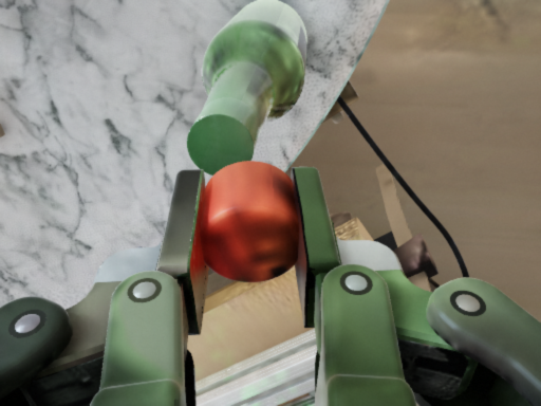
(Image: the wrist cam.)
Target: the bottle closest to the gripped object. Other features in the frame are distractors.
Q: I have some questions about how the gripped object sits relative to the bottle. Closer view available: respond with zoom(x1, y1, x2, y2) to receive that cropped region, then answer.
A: zoom(120, 20, 410, 310)
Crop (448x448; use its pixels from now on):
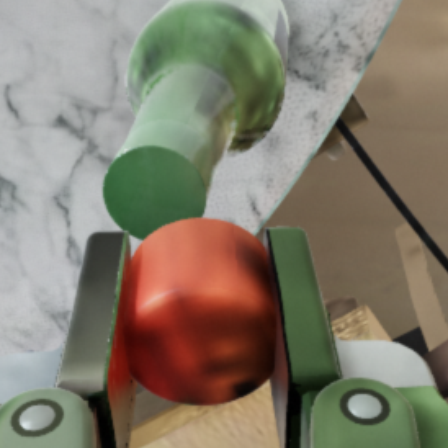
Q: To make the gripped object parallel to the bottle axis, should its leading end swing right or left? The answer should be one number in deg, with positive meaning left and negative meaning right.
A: -10.1
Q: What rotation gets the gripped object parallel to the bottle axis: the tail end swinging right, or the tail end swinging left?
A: Left
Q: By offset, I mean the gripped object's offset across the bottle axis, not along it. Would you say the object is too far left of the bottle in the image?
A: No
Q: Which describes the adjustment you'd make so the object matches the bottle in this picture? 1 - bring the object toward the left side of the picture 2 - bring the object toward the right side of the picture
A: 1
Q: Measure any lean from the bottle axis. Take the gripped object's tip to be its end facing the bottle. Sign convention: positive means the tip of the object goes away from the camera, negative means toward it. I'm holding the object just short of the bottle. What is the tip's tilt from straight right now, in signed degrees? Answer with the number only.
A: -6.6
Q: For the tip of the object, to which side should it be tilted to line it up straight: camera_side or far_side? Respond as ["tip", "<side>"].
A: ["tip", "far_side"]
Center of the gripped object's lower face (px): (201, 278)
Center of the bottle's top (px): (154, 196)
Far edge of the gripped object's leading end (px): (180, 330)
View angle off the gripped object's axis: 38.1 degrees
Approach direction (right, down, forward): [0.08, -0.48, 0.87]
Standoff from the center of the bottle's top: 28.2 mm
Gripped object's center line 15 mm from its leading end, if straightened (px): (190, 325)
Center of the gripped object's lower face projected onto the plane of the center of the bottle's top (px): (217, 211)
